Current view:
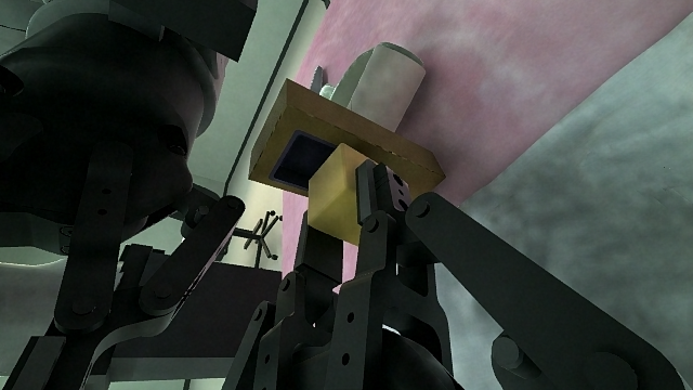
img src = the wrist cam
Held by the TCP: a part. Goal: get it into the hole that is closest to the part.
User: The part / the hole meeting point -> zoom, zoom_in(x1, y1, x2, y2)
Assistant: zoom_in(220, 50, 470, 300)
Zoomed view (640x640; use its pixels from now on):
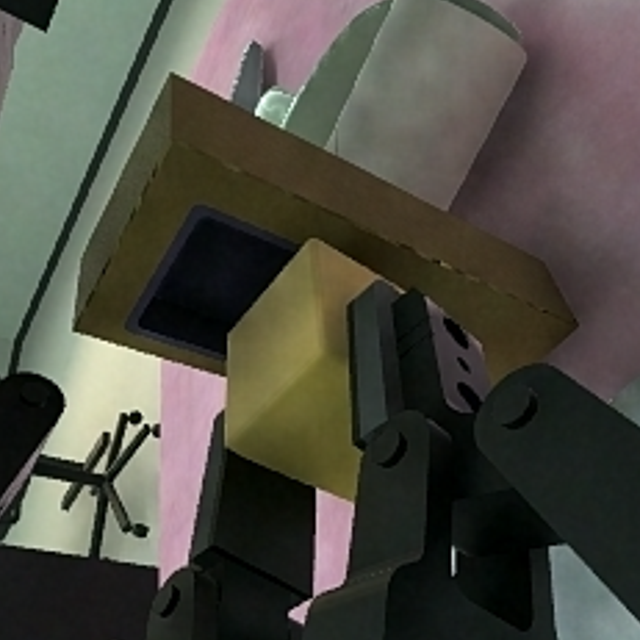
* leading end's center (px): [329, 320]
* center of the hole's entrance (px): [239, 300]
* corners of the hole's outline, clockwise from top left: [200, 213], [345, 273], [270, 369], [134, 326]
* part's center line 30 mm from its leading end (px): [338, 425]
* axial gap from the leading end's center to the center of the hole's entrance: 6.2 mm
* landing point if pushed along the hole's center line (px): [324, 301]

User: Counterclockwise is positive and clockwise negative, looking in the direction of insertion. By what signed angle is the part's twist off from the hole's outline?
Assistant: -4°

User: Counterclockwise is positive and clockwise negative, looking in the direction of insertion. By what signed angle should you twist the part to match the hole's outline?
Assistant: +4°

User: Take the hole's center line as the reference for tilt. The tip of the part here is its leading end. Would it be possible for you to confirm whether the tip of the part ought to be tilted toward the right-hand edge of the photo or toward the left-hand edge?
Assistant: It ought to be tilted toward the left-hand edge.

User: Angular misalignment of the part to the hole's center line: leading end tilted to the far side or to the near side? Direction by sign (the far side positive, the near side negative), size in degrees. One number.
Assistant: +4

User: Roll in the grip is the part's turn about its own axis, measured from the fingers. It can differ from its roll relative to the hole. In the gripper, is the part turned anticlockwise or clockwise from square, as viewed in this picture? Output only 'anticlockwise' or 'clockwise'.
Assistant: anticlockwise

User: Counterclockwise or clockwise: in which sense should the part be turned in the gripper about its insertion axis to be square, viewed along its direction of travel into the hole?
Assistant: Clockwise

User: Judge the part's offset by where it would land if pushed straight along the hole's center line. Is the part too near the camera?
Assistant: No

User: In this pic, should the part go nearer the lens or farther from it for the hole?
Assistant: Nearer
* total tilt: 7°
